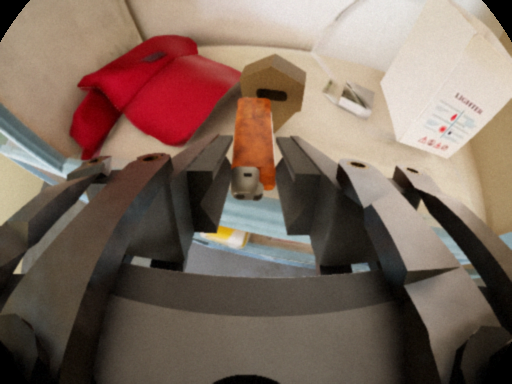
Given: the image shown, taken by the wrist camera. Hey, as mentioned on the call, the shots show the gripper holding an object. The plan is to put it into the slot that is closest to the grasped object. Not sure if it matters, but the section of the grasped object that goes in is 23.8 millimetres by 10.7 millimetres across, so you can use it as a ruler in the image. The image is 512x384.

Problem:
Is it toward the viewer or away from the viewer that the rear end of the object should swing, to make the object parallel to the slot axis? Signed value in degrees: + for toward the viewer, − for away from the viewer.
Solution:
-10
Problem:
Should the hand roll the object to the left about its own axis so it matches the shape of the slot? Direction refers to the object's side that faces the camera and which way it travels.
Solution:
Yes
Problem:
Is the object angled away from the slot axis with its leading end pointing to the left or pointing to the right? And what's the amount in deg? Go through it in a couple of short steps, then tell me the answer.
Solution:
Leading end at (254, 102)
50 mm back along its center line: (253, 154)
If it were straight, that would be at (236, 160)
The difference has a component of 15.5 px to the right
At about 1.7 px/mm, that's 15.5 / 1.7 = 9.1 mm
Its rear end leans asin(9.1 / 50) = 10° that way, so its leading end points to the left
Answer: 10 degrees left
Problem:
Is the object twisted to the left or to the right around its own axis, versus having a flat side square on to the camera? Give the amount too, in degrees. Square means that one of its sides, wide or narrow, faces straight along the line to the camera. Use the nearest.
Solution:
2 degrees right
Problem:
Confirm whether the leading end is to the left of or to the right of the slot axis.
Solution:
Left
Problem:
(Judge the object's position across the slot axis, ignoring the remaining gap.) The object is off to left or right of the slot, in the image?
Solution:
Left
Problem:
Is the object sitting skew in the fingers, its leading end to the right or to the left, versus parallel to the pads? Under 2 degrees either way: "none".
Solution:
none
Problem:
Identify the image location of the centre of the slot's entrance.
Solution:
(271, 95)
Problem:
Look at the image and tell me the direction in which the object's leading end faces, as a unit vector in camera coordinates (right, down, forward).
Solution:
[0.00, -0.88, 0.48]
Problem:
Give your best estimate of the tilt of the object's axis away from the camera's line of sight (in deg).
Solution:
36
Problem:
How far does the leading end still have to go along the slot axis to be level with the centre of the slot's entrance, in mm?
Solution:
15.8 mm
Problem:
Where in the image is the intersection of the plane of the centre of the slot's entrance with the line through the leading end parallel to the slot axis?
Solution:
(258, 89)
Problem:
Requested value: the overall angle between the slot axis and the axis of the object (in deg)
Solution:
15
